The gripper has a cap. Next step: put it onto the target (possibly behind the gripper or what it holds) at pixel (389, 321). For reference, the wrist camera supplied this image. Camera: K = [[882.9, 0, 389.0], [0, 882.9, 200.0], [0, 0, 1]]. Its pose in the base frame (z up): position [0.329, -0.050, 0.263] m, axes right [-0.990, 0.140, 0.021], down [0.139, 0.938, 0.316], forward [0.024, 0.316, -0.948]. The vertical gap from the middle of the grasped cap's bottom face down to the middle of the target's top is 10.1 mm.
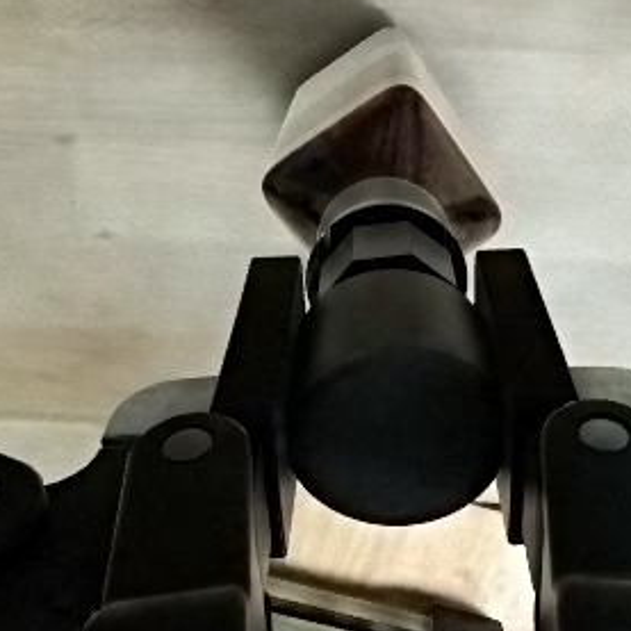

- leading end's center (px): (392, 353)
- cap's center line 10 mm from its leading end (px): (394, 400)
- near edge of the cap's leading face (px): (388, 268)
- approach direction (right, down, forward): [-0.02, -0.32, 0.95]
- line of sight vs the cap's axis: 36 deg
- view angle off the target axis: 26 deg
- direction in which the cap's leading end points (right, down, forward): [-0.02, -0.44, 0.90]
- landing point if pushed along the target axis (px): (391, 320)
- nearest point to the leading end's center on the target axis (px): (391, 354)
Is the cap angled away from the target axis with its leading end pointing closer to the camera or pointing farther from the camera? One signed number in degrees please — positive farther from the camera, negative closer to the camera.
-7
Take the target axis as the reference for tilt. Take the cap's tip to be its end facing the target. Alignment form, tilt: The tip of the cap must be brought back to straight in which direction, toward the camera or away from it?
The tip must be brought back 7° away from the camera.
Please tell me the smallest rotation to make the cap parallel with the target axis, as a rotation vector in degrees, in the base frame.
[7, -1, 0]
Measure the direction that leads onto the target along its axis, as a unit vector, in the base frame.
[0.00, 0.00, -1.00]
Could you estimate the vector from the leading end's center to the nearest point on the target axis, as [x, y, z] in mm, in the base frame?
[0.2, 0.1, 0.0]
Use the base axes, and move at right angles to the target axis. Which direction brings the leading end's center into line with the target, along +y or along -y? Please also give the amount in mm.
0.1 mm +y
